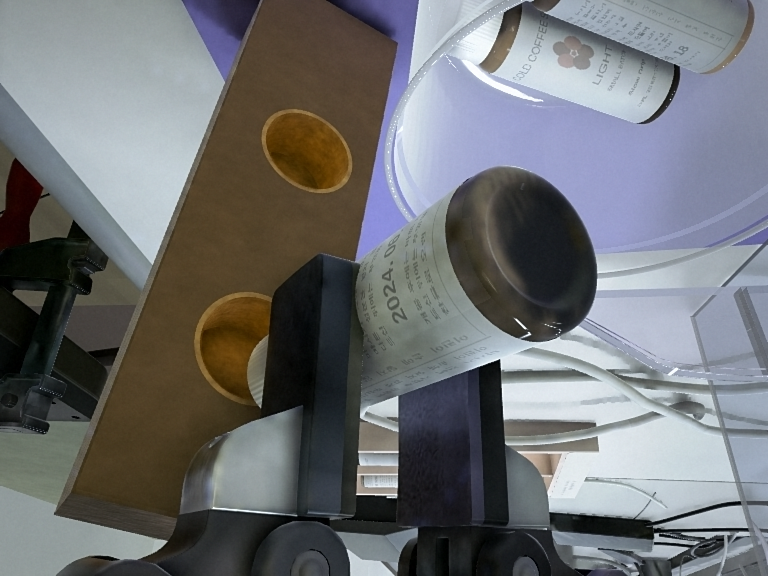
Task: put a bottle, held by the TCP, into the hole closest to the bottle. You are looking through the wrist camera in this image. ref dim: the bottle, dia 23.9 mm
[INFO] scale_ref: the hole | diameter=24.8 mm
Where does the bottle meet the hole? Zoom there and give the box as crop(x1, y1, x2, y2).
crop(80, 80, 530, 530)
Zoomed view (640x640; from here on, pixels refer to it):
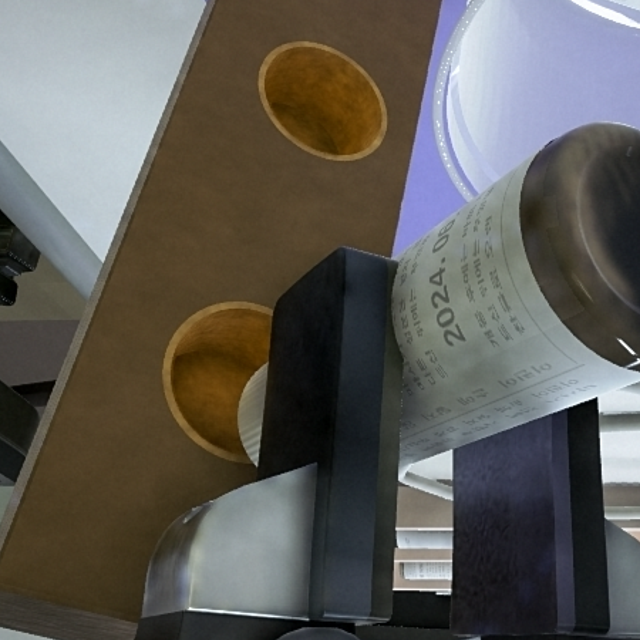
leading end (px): (299, 422)
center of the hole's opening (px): (248, 379)
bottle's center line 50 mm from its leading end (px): (478, 325)
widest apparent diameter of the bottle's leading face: 134 px
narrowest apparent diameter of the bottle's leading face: 121 px
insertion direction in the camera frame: [-0.49, 0.40, 0.77]
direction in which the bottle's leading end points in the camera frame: [-0.52, 0.33, 0.79]
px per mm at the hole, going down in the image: 5.9
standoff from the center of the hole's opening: 4.2 mm
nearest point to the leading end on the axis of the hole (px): (257, 371)
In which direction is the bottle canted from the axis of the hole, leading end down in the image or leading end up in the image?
up
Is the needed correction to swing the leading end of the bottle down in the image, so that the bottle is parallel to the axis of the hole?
yes
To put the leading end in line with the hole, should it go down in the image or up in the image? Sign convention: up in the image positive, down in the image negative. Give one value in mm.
7.1
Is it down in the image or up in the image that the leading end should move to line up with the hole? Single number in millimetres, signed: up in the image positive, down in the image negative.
7.1
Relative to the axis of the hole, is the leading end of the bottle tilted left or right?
left
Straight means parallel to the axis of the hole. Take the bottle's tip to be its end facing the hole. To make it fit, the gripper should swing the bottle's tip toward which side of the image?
Right
